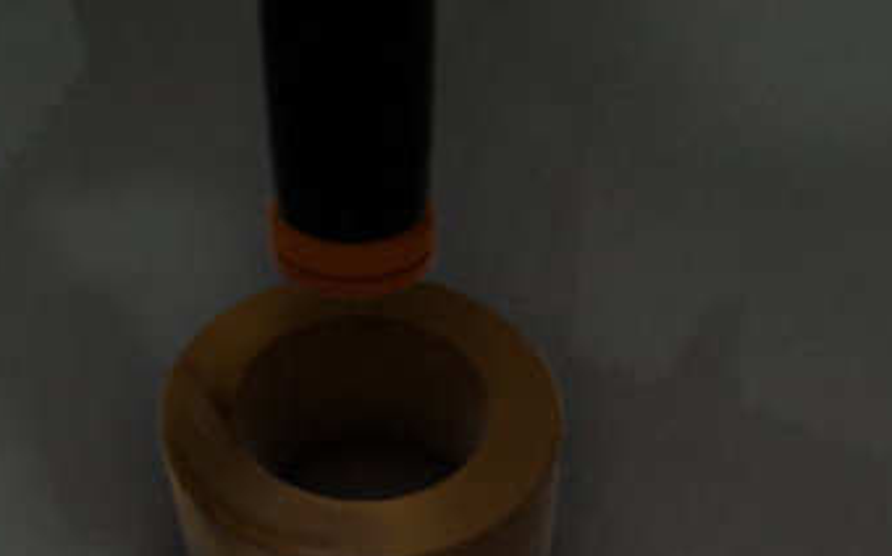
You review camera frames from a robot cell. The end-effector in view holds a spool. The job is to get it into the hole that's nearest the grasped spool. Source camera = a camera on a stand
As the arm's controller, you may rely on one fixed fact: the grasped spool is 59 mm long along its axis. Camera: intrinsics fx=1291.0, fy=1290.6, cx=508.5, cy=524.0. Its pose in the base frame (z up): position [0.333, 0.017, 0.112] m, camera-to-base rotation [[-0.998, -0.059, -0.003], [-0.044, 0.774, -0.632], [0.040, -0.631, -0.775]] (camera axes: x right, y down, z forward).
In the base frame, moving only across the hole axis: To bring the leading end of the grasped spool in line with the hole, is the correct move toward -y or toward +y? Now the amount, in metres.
+y, 0.0125 m
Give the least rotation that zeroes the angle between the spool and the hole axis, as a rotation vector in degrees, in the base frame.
[-6, 1, 0]
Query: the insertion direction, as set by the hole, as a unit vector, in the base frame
[0.00, 0.00, -1.00]
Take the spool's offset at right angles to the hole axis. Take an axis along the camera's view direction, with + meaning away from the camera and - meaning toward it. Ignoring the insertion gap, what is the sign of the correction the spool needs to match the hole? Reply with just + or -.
-
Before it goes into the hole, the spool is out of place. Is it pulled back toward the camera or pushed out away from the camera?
Pushed out
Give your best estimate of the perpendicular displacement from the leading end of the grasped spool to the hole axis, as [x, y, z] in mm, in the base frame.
[-2.0, 12.5, 0.0]
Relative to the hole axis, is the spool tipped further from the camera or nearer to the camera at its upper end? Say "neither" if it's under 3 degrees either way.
Further
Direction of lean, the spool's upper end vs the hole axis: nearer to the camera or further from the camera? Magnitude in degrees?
Further, 6.1 degrees
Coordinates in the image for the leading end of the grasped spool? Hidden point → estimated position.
(353, 254)
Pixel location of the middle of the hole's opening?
(363, 403)
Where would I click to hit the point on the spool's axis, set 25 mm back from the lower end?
(348, 29)
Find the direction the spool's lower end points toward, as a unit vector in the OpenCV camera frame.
[-0.06, 0.71, 0.70]
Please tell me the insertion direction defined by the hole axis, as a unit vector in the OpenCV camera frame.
[-0.04, 0.63, 0.77]
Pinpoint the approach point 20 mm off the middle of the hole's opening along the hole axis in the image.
(353, 257)
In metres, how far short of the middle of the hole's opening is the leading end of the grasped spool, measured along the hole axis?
0.0102 m
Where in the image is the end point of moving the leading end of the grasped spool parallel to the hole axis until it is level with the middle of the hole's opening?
(358, 324)
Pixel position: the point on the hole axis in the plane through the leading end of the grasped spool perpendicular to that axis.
(358, 333)
